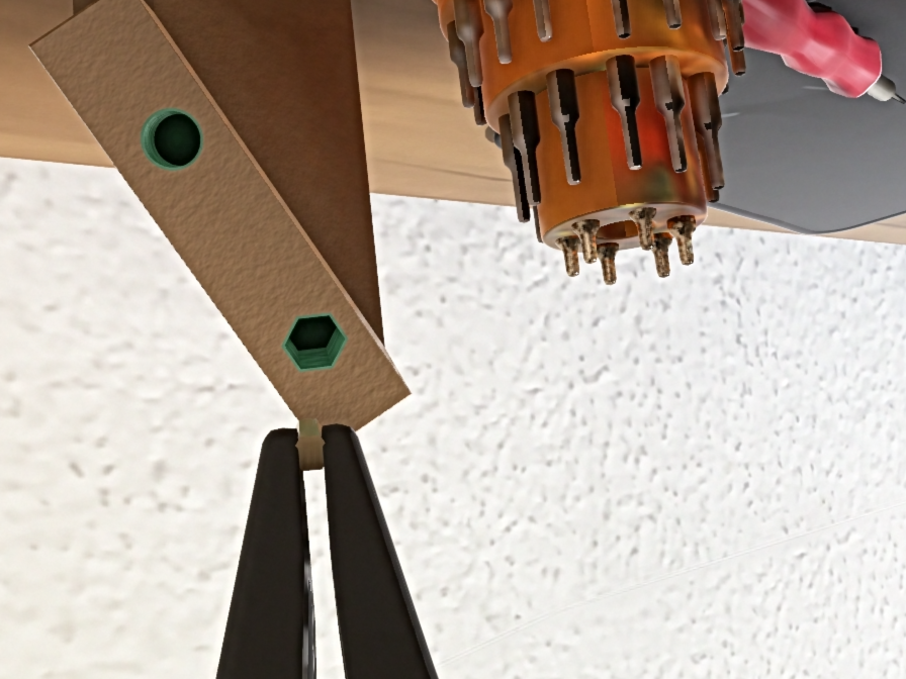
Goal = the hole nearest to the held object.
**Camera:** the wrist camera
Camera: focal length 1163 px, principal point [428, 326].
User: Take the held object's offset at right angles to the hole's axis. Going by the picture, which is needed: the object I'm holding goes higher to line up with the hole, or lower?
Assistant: higher
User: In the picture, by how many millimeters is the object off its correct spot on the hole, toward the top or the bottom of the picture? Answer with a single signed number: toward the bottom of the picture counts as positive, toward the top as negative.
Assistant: +9.3 mm
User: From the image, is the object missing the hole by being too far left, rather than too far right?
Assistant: Yes
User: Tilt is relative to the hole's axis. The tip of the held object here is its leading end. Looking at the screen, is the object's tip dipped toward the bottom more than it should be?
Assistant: Yes
